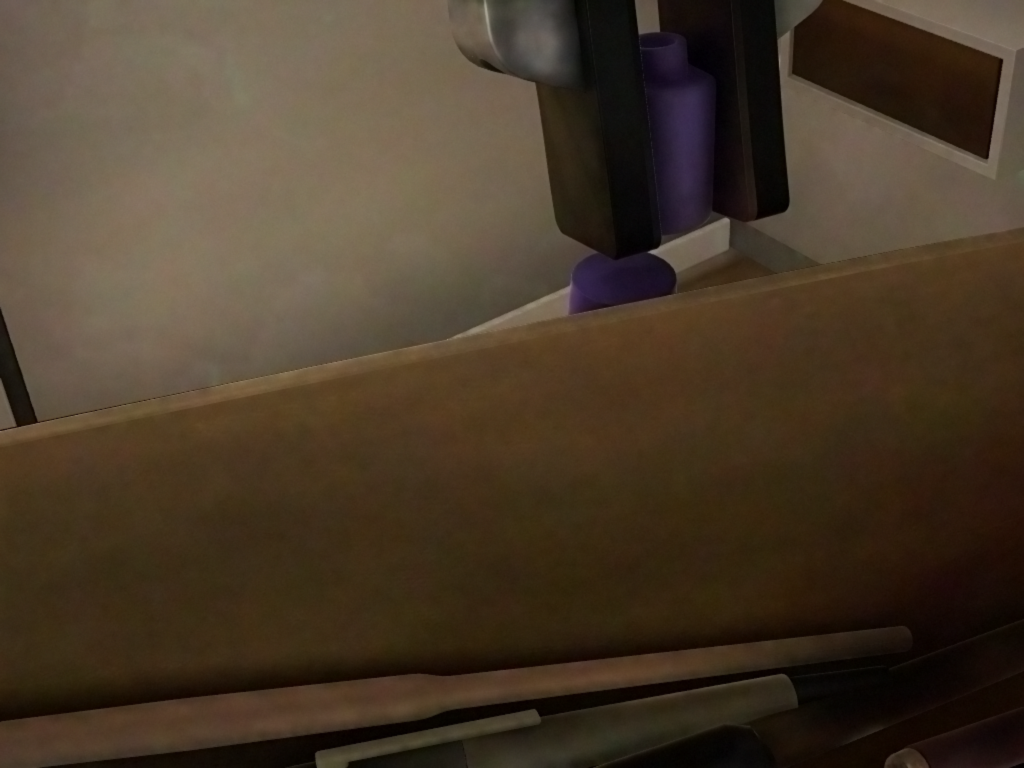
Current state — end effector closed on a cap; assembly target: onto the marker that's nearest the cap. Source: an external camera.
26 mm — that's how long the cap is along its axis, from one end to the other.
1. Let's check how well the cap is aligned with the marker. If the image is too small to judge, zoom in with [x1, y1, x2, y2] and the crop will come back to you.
[480, 30, 890, 440]
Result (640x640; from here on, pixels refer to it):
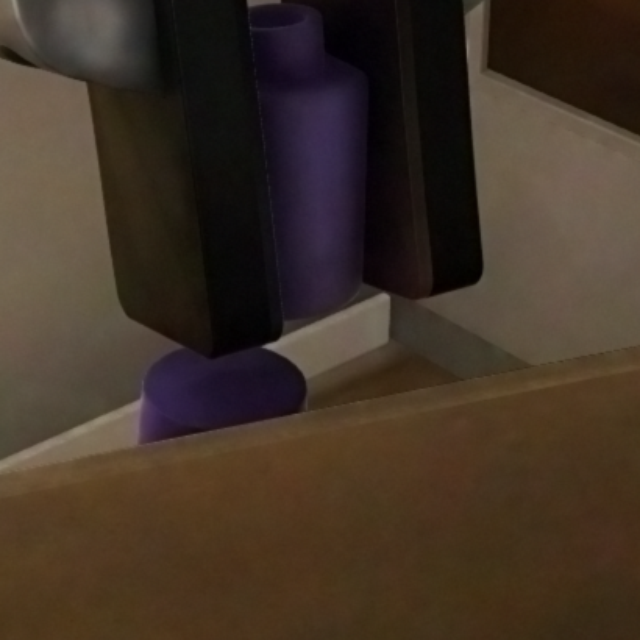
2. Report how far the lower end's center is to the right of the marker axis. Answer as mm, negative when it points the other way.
+5
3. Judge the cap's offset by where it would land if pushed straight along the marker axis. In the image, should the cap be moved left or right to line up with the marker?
Left
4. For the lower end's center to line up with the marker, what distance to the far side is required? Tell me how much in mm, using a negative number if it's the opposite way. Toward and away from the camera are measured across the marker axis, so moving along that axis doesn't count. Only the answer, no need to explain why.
-5
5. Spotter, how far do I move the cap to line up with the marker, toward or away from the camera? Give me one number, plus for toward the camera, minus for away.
+5 mm
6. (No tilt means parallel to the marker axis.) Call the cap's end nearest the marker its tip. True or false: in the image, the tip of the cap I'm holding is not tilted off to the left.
True
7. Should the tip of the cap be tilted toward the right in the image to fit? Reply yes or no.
no
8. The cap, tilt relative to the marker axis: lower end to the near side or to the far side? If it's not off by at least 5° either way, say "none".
near side
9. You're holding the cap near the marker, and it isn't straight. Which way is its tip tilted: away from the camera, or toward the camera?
toward
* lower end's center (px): (278, 289)
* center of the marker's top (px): (224, 383)
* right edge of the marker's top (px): (308, 387)
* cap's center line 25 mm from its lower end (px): (269, 28)
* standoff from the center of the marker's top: 7 mm
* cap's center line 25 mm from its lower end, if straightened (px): (292, 40)
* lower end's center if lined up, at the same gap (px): (227, 316)
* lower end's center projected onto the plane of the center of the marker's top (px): (275, 356)
